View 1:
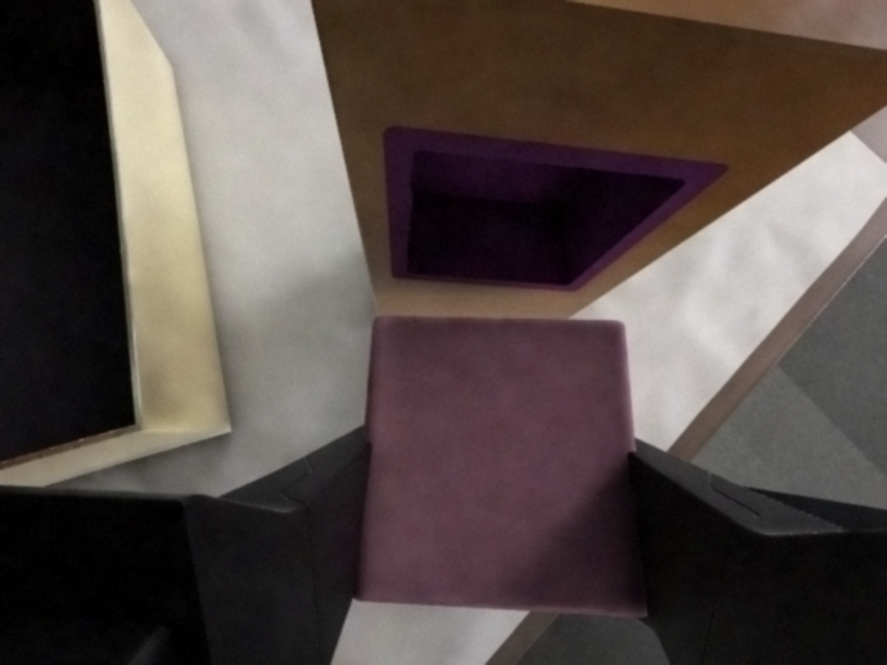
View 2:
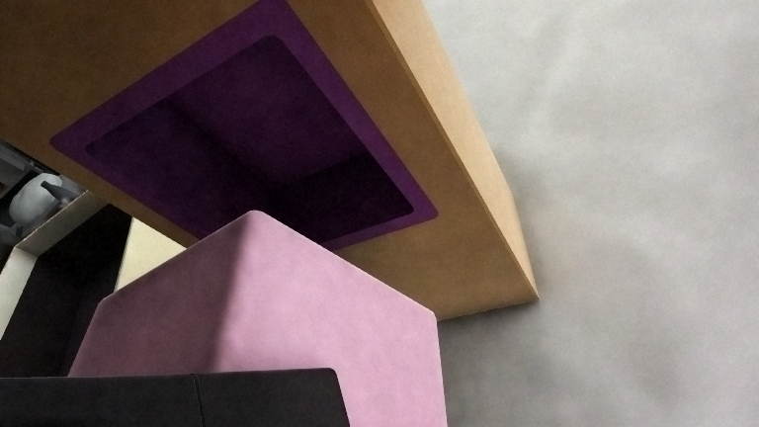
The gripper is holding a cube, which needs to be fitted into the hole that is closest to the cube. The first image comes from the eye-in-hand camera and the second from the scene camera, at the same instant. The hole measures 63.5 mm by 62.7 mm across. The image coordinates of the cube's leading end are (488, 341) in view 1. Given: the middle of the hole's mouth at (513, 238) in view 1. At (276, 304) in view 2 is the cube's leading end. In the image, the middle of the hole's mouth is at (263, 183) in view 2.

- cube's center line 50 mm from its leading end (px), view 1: (487, 510)
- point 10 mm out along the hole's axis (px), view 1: (513, 269)
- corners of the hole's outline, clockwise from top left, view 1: (410, 149), (690, 179), (568, 285), (406, 273)
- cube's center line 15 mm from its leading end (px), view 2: (267, 363)
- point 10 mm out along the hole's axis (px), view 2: (255, 211)
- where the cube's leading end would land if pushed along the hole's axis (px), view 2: (291, 219)
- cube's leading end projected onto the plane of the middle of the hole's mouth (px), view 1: (488, 261)
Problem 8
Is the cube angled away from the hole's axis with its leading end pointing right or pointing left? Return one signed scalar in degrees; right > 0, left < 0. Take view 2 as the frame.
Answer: -2
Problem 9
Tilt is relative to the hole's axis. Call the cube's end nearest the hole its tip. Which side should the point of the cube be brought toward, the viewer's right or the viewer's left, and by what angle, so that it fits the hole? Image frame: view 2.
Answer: The viewer's right, 2°
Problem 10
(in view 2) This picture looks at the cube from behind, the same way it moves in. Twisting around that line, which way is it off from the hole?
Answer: Counterclockwise.
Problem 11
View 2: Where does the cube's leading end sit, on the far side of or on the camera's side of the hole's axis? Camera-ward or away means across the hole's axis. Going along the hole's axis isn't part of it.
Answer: far side
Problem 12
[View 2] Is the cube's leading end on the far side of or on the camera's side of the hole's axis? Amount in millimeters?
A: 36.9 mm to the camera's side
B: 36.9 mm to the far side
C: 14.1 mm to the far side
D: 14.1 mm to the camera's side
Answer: C
